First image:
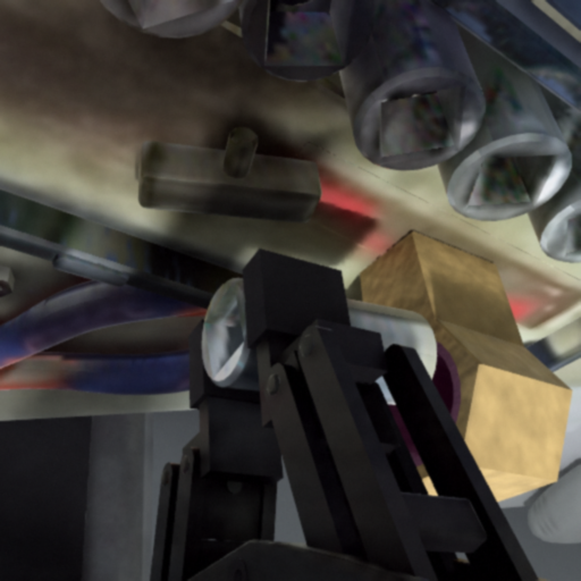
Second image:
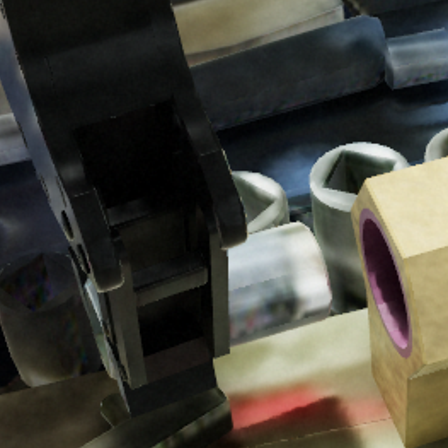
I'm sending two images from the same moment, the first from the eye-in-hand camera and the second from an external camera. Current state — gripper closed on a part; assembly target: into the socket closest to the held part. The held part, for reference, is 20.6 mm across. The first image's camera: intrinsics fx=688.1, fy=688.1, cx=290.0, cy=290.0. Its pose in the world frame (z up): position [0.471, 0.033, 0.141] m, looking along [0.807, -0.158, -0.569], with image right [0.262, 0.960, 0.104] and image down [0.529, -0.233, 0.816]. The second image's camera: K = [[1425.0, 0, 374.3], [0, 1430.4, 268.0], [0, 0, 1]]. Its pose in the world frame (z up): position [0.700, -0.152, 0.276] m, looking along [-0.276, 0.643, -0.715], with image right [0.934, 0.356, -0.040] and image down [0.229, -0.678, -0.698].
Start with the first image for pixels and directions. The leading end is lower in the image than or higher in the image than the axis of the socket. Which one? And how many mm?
Higher, 9.1 mm
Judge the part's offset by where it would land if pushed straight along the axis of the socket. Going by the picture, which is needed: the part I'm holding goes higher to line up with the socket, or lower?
lower
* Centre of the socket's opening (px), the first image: (411, 400)
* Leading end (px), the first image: (406, 358)
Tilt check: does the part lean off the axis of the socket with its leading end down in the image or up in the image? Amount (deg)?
Up, 5 degrees
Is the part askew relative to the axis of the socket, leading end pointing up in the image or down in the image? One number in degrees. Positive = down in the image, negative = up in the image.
-5
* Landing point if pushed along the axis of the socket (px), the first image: (442, 368)
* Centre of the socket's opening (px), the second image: (385, 283)
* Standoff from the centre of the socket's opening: 11.3 mm
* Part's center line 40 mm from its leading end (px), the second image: (123, 323)
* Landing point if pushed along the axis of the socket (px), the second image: (366, 255)
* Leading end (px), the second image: (314, 269)
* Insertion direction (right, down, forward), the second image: [0.94, -0.27, 0.21]
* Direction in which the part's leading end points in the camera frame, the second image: [0.92, -0.26, 0.30]
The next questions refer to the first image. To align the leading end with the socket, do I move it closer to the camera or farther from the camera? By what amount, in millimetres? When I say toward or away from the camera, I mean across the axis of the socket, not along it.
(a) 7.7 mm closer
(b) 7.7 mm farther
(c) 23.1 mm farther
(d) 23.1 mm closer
b
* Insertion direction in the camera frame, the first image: [0.82, 0.25, 0.51]
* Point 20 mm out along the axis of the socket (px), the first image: (345, 385)
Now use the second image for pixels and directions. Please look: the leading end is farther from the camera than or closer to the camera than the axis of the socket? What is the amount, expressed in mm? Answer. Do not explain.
Farther, 10.0 mm
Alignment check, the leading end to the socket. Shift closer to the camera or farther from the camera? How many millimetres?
Closer, 10.0 mm
